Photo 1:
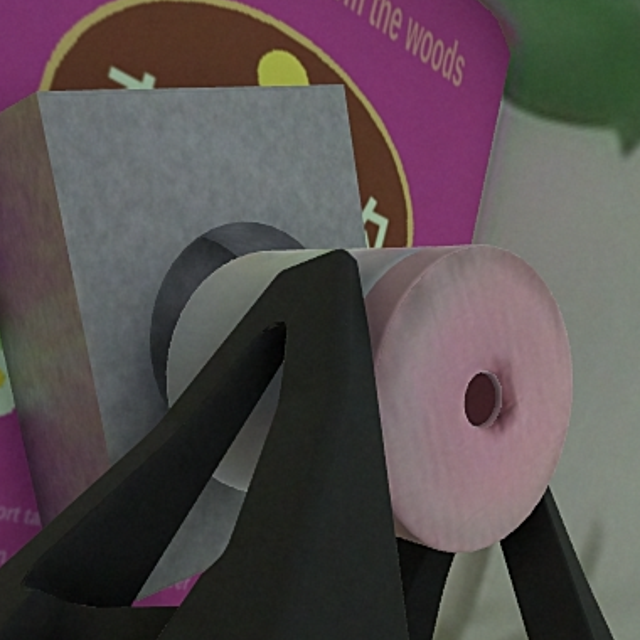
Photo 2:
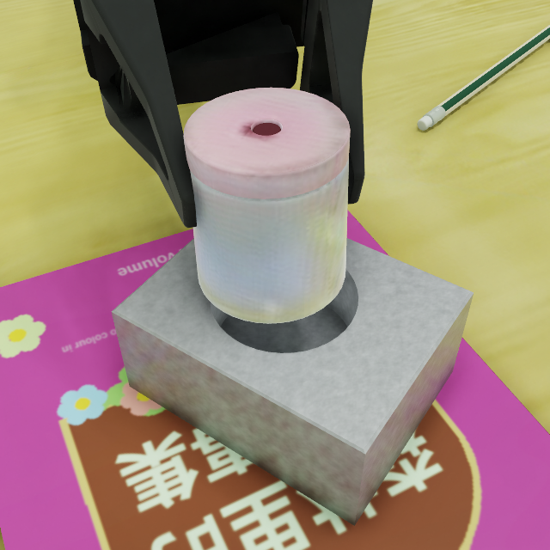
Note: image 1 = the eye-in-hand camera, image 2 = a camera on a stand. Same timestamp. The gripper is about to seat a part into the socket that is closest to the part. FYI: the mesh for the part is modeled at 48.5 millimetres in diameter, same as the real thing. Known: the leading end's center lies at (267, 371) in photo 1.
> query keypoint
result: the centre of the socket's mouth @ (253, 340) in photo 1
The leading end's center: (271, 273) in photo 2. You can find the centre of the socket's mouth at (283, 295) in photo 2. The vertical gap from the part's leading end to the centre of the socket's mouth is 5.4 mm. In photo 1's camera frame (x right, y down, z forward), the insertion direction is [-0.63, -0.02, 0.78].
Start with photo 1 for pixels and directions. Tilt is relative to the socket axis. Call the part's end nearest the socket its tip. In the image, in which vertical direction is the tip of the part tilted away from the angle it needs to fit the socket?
Up
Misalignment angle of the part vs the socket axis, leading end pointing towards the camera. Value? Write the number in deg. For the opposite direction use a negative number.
-1.2
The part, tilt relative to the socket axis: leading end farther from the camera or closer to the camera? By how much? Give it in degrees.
1.2° farther
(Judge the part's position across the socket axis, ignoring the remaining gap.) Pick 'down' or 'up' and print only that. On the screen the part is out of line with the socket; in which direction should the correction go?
up
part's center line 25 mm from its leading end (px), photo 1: (350, 382)
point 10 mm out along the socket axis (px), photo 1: (283, 340)
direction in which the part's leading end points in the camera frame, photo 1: [-0.61, -0.07, 0.79]
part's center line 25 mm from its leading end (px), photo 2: (269, 213)
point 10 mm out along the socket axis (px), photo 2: (284, 273)
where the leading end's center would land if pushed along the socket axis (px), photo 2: (271, 284)
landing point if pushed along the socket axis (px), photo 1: (251, 370)
